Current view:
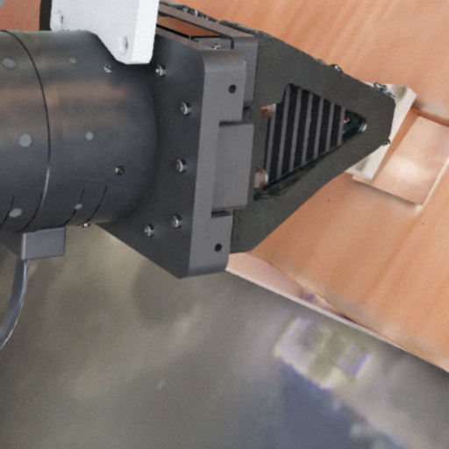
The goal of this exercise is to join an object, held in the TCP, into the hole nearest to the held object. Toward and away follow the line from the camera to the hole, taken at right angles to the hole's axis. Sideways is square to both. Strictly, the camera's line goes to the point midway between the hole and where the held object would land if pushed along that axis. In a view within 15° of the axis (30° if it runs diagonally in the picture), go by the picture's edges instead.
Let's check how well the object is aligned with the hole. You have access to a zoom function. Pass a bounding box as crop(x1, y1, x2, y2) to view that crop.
crop(189, 0, 449, 260)
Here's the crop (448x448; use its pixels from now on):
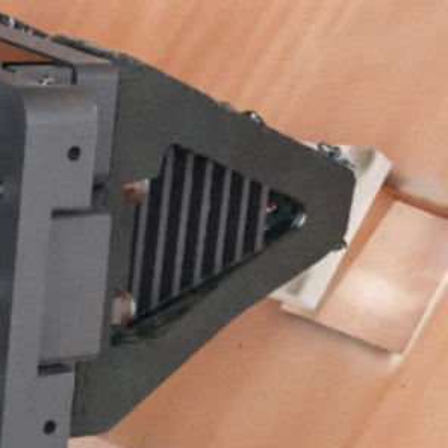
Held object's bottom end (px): (316, 228)
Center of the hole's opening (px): (379, 262)
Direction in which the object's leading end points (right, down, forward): [0.65, 0.45, 0.61]
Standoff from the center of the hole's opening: 3 mm
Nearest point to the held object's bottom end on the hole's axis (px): (369, 254)
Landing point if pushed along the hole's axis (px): (326, 236)
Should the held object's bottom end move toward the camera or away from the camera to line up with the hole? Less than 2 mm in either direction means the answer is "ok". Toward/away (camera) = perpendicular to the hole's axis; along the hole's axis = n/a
Toward
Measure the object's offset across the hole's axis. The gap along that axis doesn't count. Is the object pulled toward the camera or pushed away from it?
pushed
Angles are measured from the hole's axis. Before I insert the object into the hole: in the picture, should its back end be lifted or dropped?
Dropped
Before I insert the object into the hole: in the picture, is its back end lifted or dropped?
Lifted
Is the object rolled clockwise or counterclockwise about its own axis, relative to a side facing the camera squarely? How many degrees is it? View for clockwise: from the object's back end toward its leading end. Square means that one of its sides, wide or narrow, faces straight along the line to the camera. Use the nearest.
18° counterclockwise
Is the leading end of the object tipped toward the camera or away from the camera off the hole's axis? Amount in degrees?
1° away
